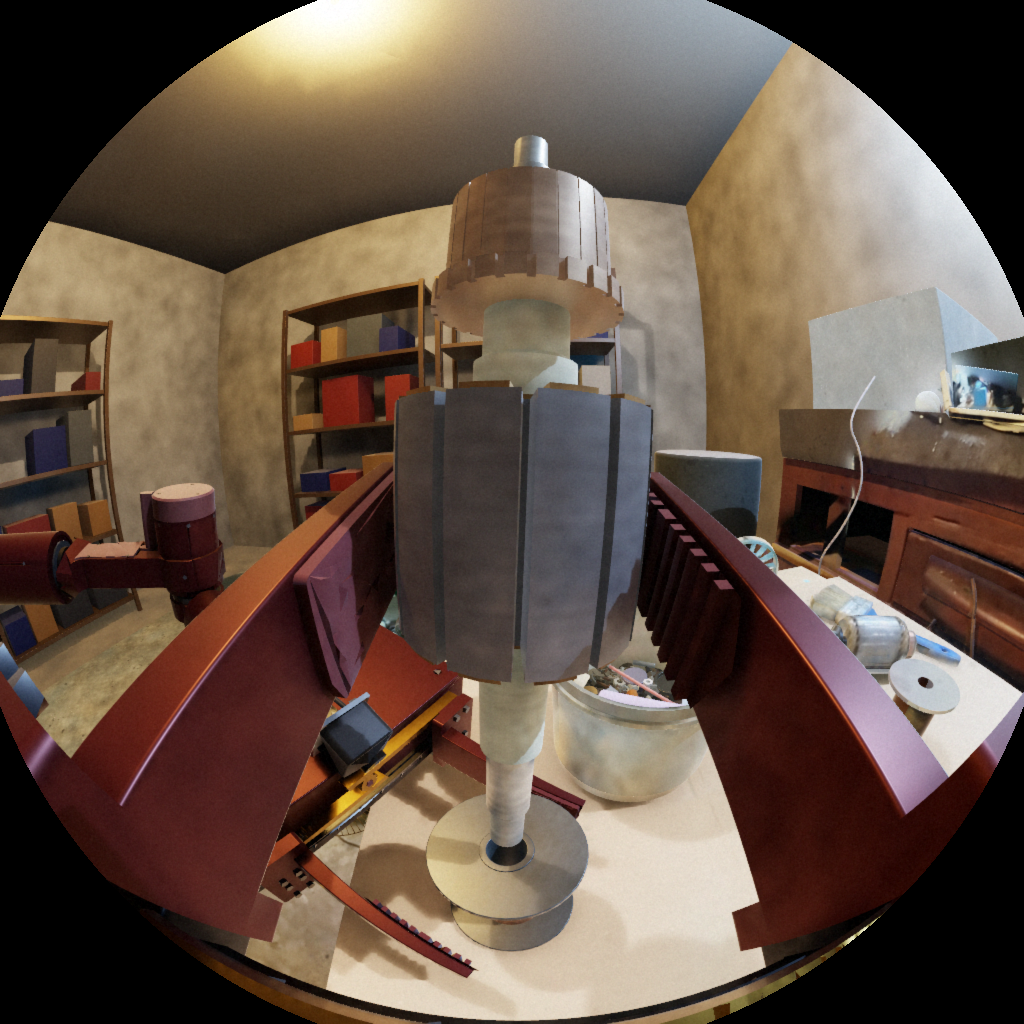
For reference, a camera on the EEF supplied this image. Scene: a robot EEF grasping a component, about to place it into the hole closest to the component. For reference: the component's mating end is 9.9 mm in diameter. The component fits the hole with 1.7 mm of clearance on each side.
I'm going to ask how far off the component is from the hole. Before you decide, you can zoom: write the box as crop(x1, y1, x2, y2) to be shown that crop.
crop(460, 770, 580, 890)
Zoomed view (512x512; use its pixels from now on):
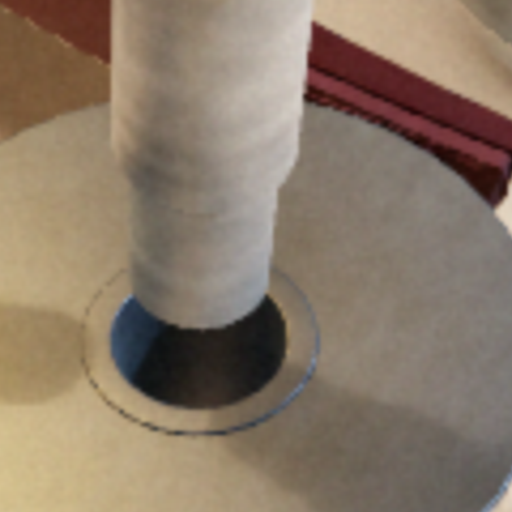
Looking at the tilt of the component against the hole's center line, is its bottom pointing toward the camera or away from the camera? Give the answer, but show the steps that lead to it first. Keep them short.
If it were straight, the component would be seen about 28° from end-on
It's seen about 31° from end-on
Its back end leans 31 - 28 = 3° away from the camera, so its bottom points toward the camera
So: toward
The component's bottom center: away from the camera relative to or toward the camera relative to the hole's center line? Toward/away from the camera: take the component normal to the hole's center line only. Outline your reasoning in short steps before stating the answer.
Bottom at [198, 282], hole at [199, 338]
Gap along the axis ≈ 14.6 mm
Pushed straight in, it lands at [205, 358]
Its miss has a component of 21.2 px toward the camera
Scale that way ≈ 10.0 px/mm
Offset = 21.2 / 10.0 = 2.1 mm
So: toward
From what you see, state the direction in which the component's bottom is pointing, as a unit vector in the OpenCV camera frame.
[-0.03, 0.99, 0.16]
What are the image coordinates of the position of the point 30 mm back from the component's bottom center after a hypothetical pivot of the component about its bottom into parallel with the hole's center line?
[179, 66]
